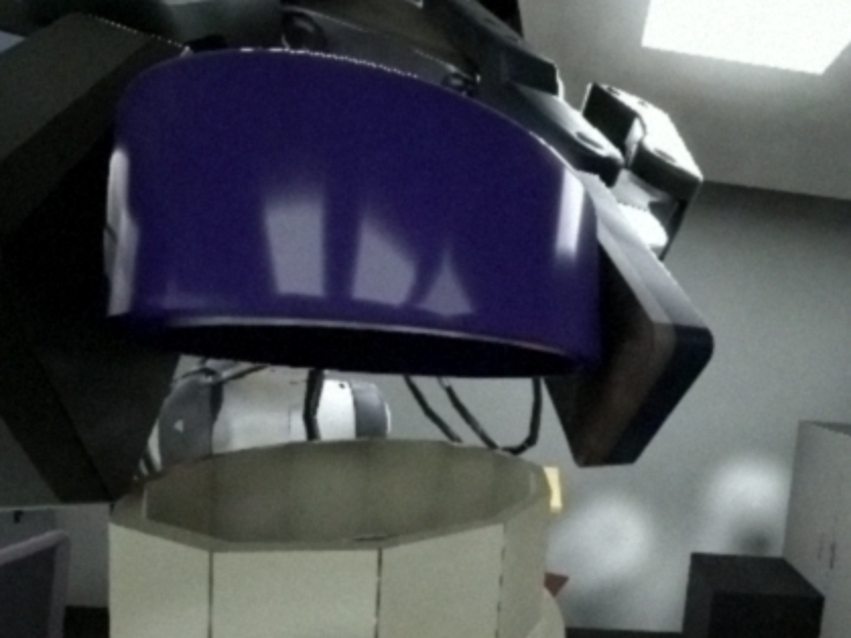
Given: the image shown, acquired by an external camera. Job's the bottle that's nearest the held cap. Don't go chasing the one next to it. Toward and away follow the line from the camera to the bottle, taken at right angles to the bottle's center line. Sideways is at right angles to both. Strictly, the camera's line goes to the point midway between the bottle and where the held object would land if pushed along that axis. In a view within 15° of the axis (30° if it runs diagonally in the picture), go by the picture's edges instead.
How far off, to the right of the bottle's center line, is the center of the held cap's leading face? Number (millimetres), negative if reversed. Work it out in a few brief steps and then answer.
Leading end at (401, 365), bottle at (374, 473)
Gap along the axis ≈ 10.8 mm
Pushed straight on, it lands at (395, 469)
Its miss has a component of 21.2 px to the right
Scale that way ≈ 11.05 px/mm
Offset = 21.2 / 11.05 = 1.9 mm
Final answer: 1.9
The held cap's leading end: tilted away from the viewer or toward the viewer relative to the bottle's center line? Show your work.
If it were straight, the held cap would be seen about 86° from end-on
It's seen about 95° from end-on
Its upper end leans 95 - 86 = 9° away from the viewer, so its leading end points toward the viewer
Final answer: Toward
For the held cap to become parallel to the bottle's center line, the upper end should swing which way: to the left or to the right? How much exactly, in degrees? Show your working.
Leading end at (401, 365)
10 mm back along its center line: (403, 267)
If it were straight, that would be at (406, 264)
The difference has a component of 2.4 px to the left
At about 11.06 px/mm, that's 2.4 / 11.06 = 0.2 mm
Its upper end leans asin(0.2 / 10) = 1° that way, so its leading end points to the right
Final answer: 1° right
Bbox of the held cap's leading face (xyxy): [93, 325, 600, 380]
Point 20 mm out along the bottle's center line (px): (384, 267)
